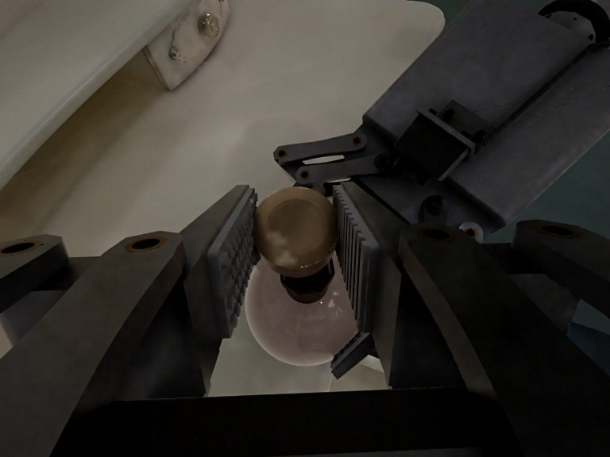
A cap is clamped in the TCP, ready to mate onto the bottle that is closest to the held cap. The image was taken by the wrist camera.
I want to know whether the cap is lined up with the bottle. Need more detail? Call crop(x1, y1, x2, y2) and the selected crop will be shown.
crop(230, 190, 370, 330)
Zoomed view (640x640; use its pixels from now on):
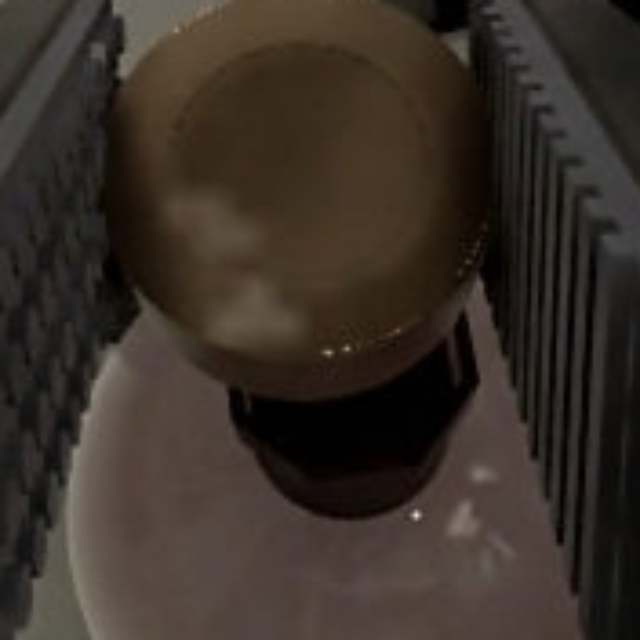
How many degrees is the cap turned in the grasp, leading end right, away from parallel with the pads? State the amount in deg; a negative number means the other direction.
0
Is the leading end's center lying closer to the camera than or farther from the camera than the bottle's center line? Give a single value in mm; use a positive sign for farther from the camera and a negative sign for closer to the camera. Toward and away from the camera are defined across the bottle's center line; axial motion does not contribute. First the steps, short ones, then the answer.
Leading end at [304, 225], bottle at [349, 349]
Gap along the axis ≈ 14.3 mm
Pushed straight on, it lands at [310, 281]
Its miss has a component of 71.3 px farther from the camera
Scale that way ≈ 10.56 px/mm
Offset = 71.3 / 10.56 = 6.8 mm
Answer: 6.8
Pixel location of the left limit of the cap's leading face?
[125, 237]
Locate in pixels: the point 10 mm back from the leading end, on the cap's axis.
[301, 182]
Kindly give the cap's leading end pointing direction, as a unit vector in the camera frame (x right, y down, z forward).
[0.00, 0.36, 0.93]
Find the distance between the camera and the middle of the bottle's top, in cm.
11.9 cm
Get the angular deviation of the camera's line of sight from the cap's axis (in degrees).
19°
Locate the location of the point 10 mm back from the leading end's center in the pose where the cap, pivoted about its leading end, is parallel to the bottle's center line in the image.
[299, 178]
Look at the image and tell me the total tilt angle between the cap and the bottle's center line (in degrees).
2°
